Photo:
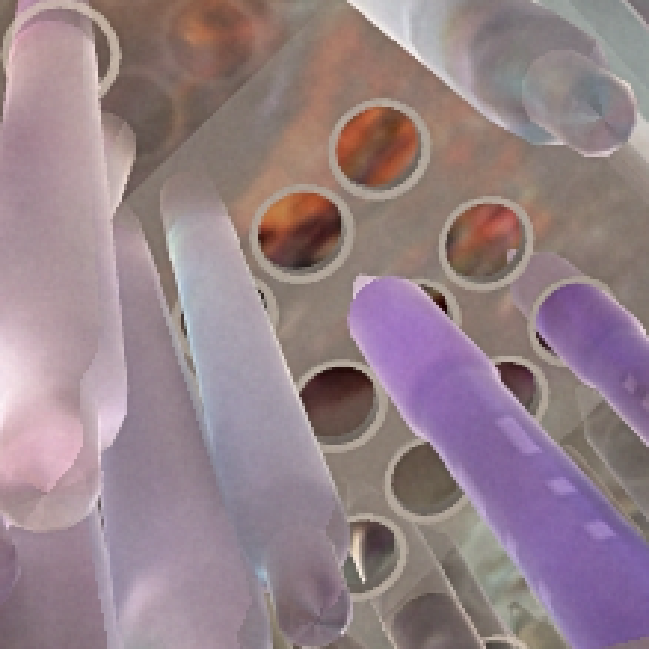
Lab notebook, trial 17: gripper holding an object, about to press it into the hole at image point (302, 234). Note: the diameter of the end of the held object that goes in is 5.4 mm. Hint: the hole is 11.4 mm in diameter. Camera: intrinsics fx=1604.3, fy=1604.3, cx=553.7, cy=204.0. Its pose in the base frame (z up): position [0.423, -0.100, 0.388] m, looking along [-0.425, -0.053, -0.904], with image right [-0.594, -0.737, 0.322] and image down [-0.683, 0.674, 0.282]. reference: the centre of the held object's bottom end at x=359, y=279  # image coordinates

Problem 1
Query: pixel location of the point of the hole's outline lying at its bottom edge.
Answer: x=304, y=275
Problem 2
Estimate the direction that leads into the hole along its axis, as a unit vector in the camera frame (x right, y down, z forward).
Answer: [-0.32, -0.28, 0.90]
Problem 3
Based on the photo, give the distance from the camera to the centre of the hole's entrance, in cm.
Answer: 21.3 cm
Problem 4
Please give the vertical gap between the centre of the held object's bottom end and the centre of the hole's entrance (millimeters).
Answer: 1
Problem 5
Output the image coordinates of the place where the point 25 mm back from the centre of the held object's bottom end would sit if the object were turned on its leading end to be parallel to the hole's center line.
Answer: x=404, y=347
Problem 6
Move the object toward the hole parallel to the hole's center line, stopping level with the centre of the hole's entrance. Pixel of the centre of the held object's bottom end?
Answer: x=357, y=276
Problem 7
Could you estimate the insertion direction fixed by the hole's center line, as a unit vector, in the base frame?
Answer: [0.00, 0.00, -1.00]
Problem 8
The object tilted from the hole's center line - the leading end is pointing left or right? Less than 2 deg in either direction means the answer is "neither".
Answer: neither
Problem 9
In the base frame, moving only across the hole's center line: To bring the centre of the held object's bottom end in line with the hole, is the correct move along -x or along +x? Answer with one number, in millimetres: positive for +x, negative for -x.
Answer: +10
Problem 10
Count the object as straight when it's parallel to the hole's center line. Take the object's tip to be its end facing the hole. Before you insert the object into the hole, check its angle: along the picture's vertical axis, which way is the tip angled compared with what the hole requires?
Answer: Down
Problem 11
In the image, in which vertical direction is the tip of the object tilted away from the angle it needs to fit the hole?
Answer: Down
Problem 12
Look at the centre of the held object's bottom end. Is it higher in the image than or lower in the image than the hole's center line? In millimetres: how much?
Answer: 7 mm lower
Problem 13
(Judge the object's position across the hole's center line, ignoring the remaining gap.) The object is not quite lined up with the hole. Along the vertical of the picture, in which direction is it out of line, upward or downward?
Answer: Downward
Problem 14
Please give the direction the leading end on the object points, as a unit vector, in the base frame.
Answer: [-0.02, 0.04, -1.00]
